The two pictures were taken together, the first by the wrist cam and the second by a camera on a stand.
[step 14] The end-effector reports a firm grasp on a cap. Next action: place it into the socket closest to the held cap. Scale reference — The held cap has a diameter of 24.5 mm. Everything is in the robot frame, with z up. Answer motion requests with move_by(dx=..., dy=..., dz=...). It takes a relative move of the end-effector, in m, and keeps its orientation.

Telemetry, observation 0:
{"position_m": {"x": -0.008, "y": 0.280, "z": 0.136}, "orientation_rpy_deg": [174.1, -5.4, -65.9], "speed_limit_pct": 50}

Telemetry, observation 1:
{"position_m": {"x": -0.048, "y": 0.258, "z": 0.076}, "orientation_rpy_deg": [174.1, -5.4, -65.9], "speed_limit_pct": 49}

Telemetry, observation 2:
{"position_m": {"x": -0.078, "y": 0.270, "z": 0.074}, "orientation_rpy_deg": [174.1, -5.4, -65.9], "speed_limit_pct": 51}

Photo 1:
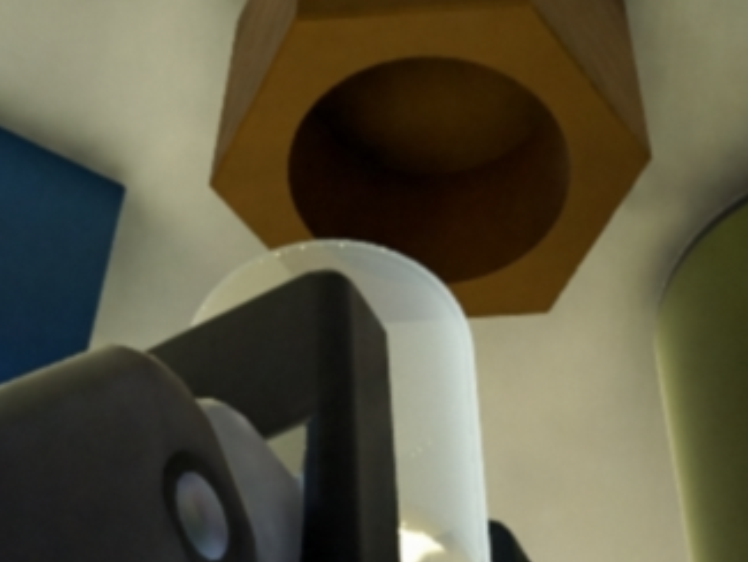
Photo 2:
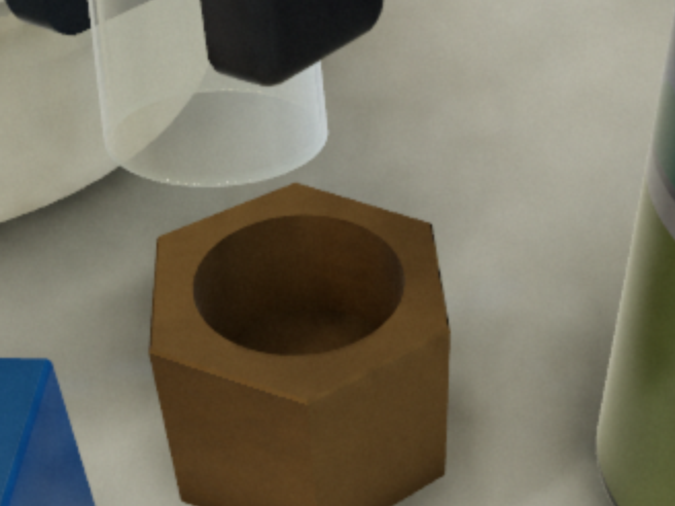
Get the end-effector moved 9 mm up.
move_by(dx=0.000, dy=0.000, dz=0.009)
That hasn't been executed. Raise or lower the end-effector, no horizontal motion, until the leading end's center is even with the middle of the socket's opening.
move_by(dx=0.000, dy=0.000, dz=-0.027)
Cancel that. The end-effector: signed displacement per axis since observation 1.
{"x": -0.030, "y": 0.012, "z": -0.002}
